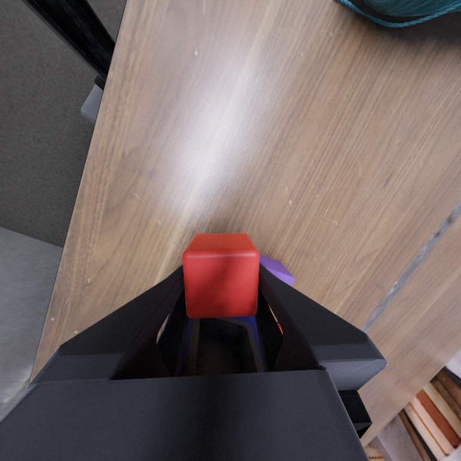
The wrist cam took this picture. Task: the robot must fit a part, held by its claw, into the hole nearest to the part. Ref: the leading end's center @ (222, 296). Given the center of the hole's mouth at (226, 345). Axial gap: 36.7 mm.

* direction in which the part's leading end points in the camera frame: [0.00, 0.97, 0.23]
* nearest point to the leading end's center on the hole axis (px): (247, 307)
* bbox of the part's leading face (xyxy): [186, 280, 256, 320]
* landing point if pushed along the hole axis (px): (202, 335)
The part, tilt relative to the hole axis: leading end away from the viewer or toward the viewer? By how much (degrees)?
9.2 deg away
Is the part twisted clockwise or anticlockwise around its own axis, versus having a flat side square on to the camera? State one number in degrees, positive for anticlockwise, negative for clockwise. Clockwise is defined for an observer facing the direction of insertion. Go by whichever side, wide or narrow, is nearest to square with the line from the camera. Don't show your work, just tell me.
-0.3
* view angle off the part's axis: 53.7 deg
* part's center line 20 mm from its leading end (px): (221, 270)
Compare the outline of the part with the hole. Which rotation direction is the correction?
Counterclockwise
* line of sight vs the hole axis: 45.8 deg
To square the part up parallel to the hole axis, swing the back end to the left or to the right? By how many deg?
23.0 deg right
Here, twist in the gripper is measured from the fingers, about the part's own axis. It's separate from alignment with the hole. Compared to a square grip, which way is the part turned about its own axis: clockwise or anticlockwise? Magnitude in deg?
0.4 deg anticlockwise
